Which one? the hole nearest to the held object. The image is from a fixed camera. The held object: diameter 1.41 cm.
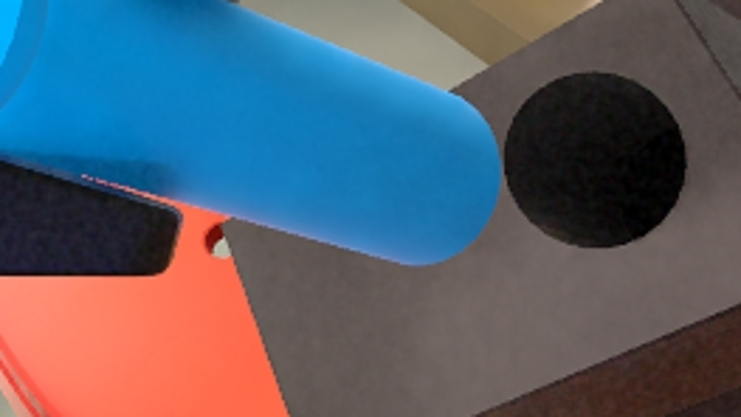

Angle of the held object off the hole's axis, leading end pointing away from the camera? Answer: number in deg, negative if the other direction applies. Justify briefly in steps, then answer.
Leading end at [423, 177]
30 mm back along its center line: [165, 88]
If it were straight, that would be at [189, 105]
The difference has a component of 29.0 px away from the camera
At about 11.77 px/mm, that's 29.0 / 11.77 = 2.5 mm
Its back end leans asin(2.5 / 30) = 5° that way, so its leading end points toward the camera
Answer: -5
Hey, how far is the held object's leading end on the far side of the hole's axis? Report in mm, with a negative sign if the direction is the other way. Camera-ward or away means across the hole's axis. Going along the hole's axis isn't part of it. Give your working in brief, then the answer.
Leading end at [423, 177], hole at [590, 158]
Gap along the axis ≈ 22.5 mm
Pushed straight in, it lands at [550, 215]
Its miss has a component of 20.0 px away from the camera
Scale that way ≈ 11.41 px/mm
Offset = 20.0 / 11.41 = 1.8 mm
Answer: 1.8
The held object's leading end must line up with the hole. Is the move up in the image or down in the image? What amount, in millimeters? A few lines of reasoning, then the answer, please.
Leading end at [423, 177], hole at [590, 158]
Gap along the axis ≈ 22.5 mm
Pushed straight in, it lands at [550, 215]
Its miss has a component of 67.1 px down in the image
Scale that way ≈ 11.08 px/mm
Offset = 67.1 / 11.08 = 6.1 mm
Answer: 6.1 mm up
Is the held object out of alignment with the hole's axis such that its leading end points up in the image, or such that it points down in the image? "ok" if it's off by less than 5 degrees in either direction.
ok
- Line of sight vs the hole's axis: 24 degrees
